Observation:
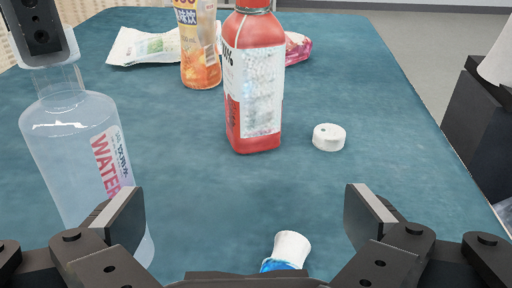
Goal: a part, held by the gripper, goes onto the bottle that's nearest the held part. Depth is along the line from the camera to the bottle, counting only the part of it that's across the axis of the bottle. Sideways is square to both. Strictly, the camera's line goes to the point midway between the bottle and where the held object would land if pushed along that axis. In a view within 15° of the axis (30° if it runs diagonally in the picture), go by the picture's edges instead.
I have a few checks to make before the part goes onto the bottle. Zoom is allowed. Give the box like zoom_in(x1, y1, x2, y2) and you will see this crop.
zoom_in(0, 10, 110, 120)
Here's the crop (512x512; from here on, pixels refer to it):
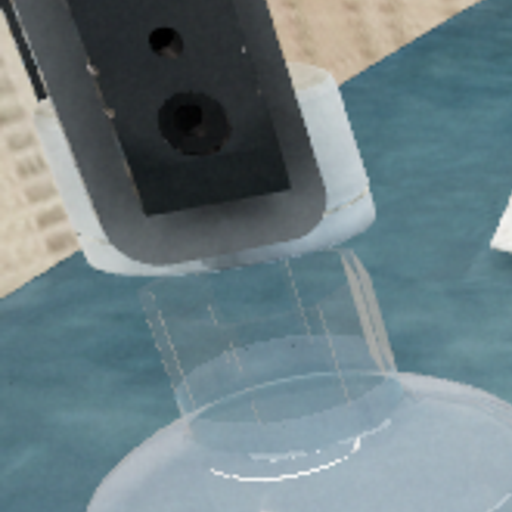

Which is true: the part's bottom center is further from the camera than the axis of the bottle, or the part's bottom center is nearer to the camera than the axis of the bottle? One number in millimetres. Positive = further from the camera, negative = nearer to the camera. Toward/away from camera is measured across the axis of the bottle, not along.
0

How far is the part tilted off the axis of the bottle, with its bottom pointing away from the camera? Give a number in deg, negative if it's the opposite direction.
-6.6

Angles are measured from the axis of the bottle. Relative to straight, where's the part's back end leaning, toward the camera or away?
It's leaning away from the camera.

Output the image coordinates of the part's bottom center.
(236, 236)

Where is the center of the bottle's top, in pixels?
(254, 282)

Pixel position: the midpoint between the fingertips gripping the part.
(178, 153)

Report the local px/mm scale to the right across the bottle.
9.1

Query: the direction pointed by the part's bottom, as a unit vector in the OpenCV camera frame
[0.04, 0.87, 0.49]

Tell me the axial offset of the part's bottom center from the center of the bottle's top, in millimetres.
6

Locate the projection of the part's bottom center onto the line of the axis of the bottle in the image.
(238, 237)

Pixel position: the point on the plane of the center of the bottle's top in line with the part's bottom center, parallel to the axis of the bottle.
(251, 282)
